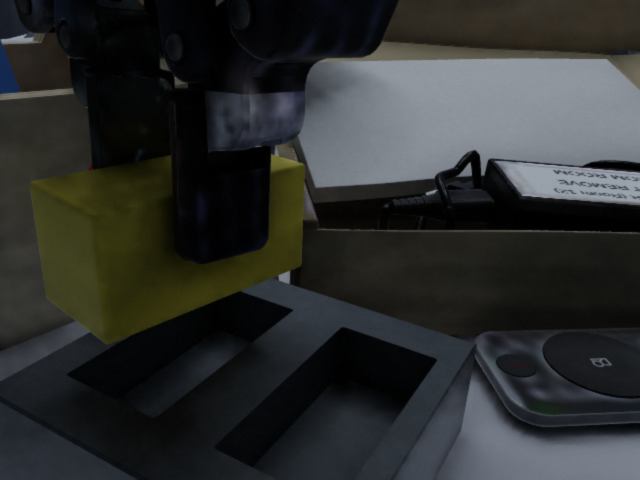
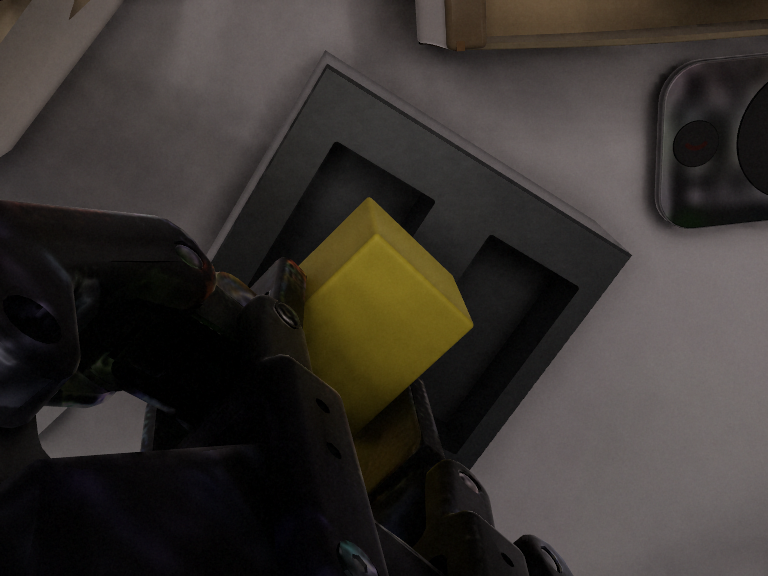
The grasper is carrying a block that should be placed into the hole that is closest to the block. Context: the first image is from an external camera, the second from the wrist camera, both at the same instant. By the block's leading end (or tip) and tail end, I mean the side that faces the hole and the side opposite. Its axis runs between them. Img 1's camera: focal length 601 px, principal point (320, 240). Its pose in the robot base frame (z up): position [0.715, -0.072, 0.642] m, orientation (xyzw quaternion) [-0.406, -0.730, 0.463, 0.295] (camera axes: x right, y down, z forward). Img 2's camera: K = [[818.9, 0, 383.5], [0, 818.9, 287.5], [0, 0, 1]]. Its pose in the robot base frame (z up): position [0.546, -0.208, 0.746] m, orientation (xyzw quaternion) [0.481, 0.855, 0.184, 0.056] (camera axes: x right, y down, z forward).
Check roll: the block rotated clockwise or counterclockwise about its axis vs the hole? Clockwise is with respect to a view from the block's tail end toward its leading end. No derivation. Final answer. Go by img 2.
clockwise
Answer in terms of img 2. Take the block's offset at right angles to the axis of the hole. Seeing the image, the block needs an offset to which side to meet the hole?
The right
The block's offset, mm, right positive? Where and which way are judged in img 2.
-0.7 mm
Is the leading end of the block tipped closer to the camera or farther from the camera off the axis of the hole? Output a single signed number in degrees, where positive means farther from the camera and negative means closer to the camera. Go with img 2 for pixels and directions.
+1
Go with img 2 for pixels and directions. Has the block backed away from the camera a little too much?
Yes
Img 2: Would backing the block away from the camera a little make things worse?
Yes
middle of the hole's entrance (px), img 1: (191, 338)
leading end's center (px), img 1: (183, 281)
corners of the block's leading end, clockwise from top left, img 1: (45, 299), (236, 237), (302, 266), (106, 347)
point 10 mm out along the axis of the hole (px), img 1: (190, 307)
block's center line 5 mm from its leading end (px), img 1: (182, 264)
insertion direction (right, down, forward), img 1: [-0.05, 0.92, 0.40]
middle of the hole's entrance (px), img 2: (324, 269)
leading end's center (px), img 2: (324, 321)
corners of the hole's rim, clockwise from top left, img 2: (335, 140), (436, 201), (315, 383), (218, 334)
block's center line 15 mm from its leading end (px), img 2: (324, 349)
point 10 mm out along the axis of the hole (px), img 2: (325, 283)
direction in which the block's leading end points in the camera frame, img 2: [-0.07, -0.36, 0.93]
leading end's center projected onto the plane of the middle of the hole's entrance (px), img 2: (323, 289)
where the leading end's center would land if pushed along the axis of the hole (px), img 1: (186, 350)
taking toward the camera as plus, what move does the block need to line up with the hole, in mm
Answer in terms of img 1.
-5.4 mm
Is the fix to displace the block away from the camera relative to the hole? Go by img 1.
Yes
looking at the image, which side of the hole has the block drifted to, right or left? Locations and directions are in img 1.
left
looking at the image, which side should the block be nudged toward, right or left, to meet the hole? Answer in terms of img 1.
right
